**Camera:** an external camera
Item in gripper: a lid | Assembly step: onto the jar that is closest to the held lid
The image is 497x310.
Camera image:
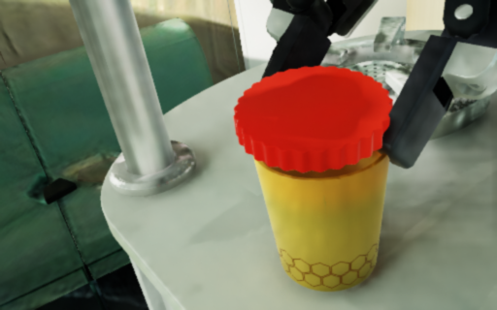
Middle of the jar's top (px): (319, 139)
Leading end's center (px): (312, 123)
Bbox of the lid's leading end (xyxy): [236, 83, 392, 173]
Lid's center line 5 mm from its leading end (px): (311, 110)
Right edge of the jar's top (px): (391, 133)
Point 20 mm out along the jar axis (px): (315, 83)
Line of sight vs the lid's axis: 55 degrees
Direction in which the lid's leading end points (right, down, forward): [0.13, 0.78, 0.62]
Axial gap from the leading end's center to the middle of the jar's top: 4.9 mm
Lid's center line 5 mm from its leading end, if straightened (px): (311, 109)
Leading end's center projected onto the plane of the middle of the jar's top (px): (313, 136)
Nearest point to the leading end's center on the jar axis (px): (318, 126)
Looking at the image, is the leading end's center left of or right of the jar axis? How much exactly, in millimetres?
Left, 2.1 mm
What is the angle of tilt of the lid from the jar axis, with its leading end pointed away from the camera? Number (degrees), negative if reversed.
+6
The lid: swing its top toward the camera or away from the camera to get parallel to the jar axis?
Away
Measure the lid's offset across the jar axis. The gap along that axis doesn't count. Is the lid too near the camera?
No
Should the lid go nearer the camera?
Yes
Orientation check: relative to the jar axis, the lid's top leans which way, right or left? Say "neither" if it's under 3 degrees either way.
neither
